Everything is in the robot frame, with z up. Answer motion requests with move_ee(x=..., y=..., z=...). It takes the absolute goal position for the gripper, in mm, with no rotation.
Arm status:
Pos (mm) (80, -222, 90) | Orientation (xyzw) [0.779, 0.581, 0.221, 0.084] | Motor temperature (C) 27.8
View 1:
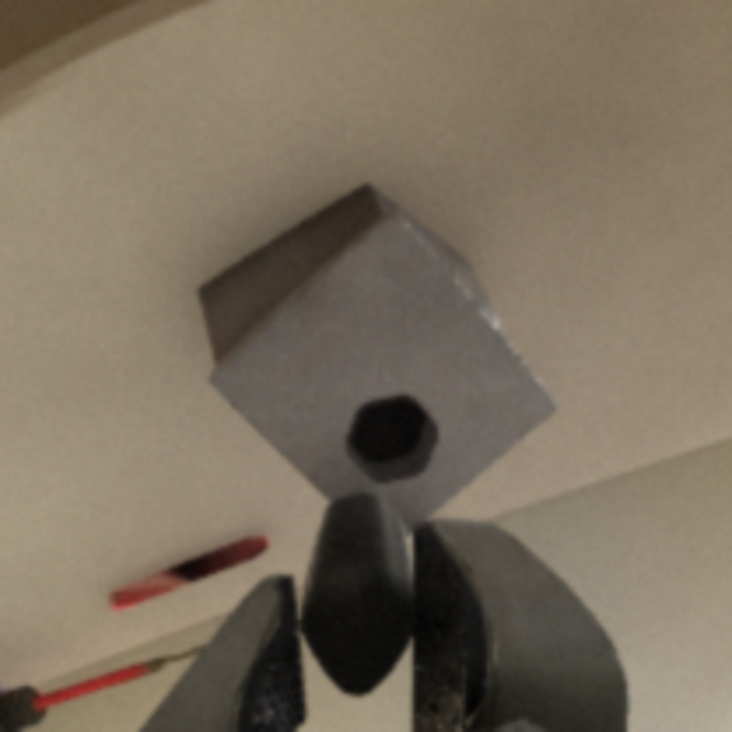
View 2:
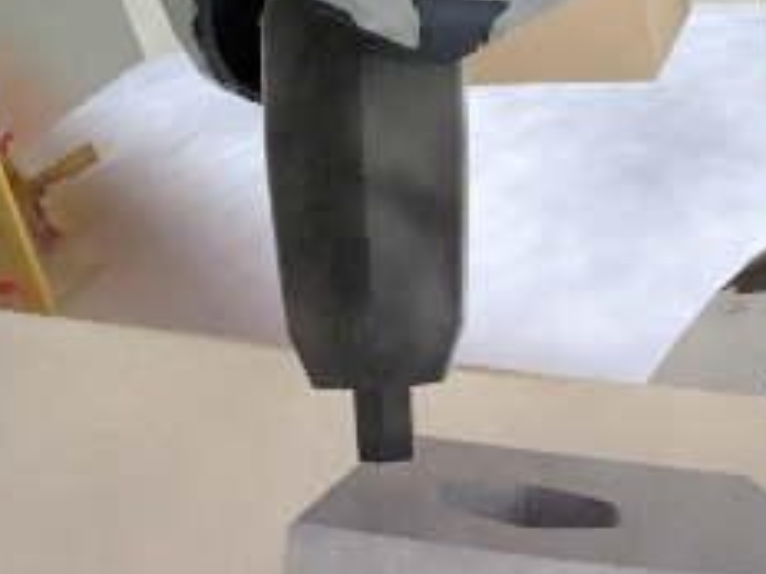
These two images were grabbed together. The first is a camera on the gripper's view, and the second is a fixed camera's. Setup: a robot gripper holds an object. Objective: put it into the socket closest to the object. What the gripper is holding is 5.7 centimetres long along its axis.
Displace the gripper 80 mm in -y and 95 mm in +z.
move_ee(x=80, y=-302, z=185)
